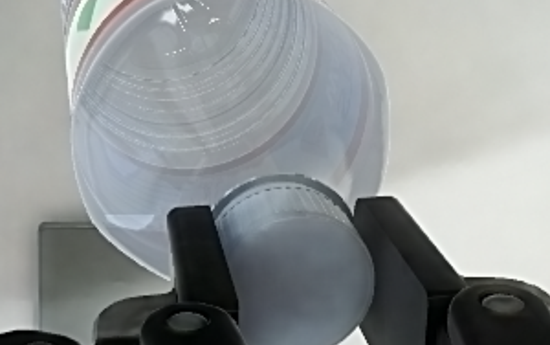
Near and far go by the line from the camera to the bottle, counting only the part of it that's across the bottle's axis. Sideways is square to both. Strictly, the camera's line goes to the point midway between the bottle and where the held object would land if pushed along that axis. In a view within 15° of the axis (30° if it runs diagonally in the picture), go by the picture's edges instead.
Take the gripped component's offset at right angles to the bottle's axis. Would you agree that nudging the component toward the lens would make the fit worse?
No
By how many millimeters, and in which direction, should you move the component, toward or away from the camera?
2 mm toward the camera
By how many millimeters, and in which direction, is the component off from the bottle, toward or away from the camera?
2 mm away from the camera
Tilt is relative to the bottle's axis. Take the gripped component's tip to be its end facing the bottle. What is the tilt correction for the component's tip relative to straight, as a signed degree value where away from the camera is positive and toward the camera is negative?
-6°
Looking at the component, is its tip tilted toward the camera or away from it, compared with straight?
away
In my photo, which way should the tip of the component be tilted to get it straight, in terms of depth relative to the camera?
Toward the camera
